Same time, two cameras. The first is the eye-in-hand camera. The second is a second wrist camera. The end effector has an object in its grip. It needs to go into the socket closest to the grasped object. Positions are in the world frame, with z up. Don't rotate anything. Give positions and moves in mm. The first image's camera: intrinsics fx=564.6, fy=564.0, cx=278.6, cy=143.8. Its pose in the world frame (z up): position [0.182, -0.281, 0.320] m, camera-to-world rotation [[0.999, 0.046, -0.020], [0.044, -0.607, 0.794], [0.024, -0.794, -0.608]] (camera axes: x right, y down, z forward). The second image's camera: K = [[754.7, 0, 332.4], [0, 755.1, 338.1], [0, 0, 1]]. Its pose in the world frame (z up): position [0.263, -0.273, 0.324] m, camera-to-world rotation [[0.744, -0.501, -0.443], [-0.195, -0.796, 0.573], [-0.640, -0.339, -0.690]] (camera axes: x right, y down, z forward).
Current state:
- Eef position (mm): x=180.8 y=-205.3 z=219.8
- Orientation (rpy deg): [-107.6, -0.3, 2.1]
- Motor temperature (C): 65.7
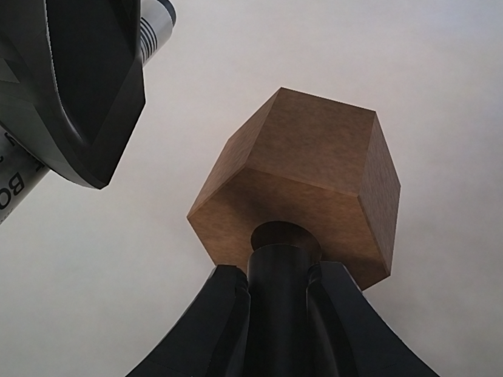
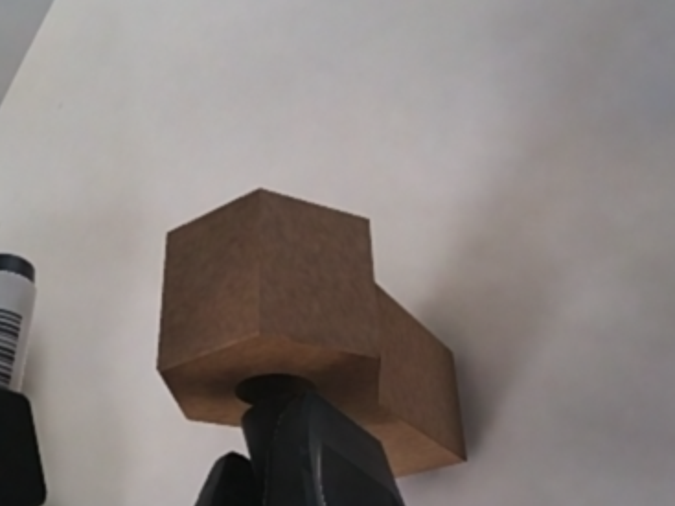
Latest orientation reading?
[-107.6, -0.3, 2.1]
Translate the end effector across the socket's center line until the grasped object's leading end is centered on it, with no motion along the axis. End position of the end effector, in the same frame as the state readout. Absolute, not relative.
x=180.8 y=-205.3 z=219.7
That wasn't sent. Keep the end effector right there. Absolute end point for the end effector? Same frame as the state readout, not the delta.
x=180.8 y=-205.3 z=219.8
